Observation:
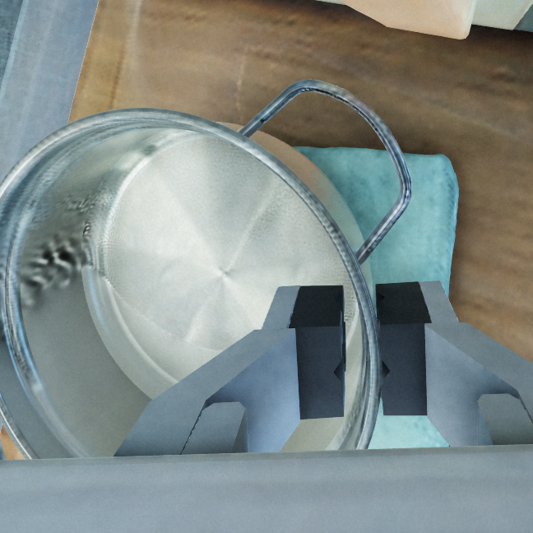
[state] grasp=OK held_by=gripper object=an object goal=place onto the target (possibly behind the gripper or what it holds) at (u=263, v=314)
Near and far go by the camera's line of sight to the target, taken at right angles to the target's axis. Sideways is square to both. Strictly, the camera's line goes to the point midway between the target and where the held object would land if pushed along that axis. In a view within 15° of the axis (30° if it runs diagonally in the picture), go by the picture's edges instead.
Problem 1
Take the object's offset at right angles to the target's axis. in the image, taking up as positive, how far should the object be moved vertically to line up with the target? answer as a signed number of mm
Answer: -17 mm
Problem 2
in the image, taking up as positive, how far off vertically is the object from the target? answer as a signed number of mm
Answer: +17 mm
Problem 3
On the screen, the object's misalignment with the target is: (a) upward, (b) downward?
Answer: (a) upward
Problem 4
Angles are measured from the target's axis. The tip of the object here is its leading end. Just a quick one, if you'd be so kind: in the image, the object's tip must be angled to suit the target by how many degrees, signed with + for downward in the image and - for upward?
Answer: +7°
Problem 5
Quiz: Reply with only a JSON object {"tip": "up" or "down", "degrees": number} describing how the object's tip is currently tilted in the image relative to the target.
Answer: {"tip": "up", "degrees": 7}
